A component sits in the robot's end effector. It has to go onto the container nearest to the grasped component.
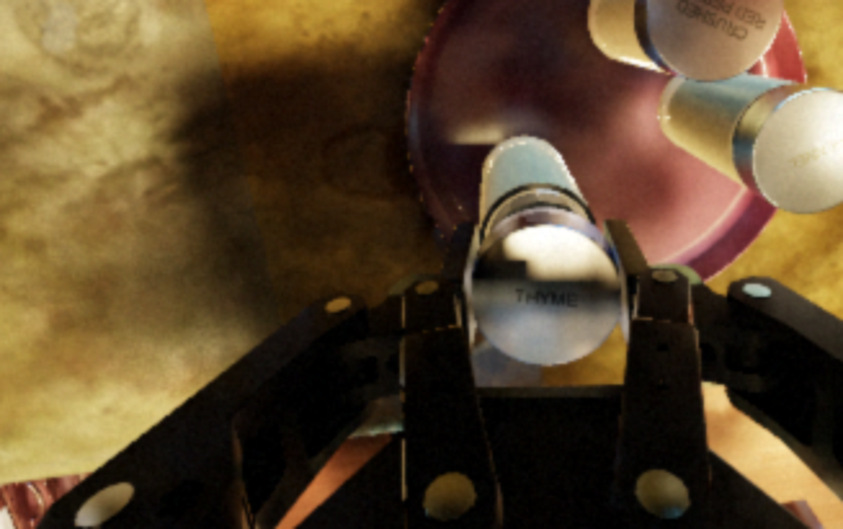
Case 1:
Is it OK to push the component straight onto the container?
No. Tilt the component's tail end 5° to the right and 2° away from the viewer, pivoting on its leading end. Shift the component 1.7 mm away from the viewer. Then slide it straight on.
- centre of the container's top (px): (541, 253)
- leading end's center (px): (544, 275)
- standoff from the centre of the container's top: 17.8 mm
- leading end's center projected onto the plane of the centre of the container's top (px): (539, 249)
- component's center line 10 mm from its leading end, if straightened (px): (548, 293)
